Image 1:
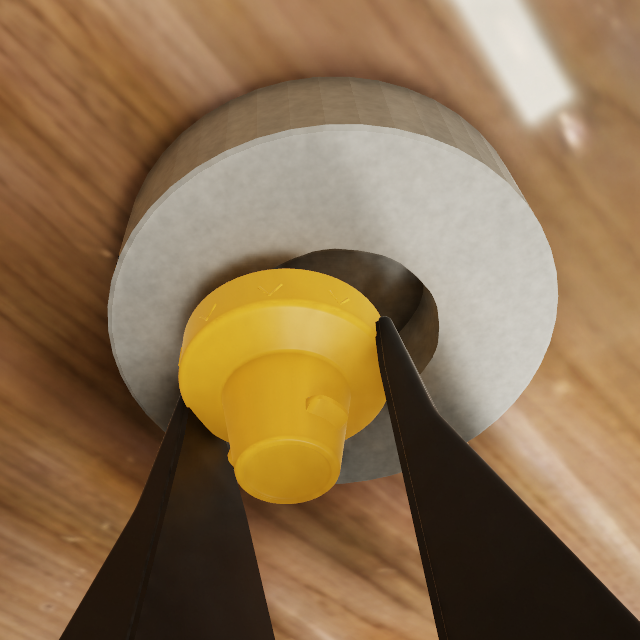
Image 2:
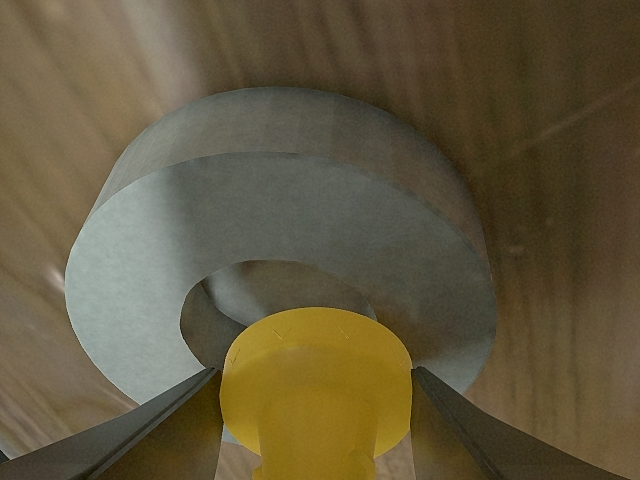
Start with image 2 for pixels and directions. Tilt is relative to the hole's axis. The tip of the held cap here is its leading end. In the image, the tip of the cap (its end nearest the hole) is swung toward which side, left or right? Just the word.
left
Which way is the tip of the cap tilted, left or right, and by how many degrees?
Left, 2 degrees
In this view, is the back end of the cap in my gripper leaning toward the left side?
No
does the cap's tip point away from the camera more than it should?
yes
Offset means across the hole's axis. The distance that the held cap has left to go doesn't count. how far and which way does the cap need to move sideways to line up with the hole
9 mm left
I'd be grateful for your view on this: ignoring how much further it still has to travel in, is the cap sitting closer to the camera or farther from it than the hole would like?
farther
